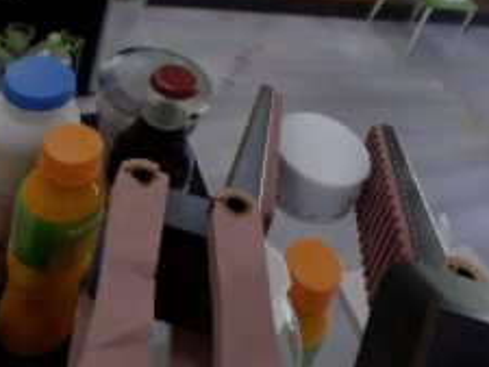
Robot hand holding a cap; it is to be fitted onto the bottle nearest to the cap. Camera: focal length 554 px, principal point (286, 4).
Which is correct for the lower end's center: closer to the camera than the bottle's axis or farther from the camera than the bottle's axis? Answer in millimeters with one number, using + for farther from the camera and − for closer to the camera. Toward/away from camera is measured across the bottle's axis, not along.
7
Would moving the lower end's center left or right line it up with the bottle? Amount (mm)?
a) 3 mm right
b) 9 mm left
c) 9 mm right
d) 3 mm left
d
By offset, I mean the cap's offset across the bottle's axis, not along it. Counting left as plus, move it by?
3 mm
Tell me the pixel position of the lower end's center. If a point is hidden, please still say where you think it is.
(306, 182)
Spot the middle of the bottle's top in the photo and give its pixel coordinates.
(254, 270)
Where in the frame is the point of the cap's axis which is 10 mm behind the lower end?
(317, 158)
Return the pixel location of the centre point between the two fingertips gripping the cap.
(317, 136)
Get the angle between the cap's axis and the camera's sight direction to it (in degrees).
49
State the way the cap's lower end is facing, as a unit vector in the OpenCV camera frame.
[-0.31, 0.85, 0.43]
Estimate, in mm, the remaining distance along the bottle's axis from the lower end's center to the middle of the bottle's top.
35 mm
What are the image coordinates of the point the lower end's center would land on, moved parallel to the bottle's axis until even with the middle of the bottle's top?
(270, 257)
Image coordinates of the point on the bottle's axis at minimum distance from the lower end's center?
(290, 193)
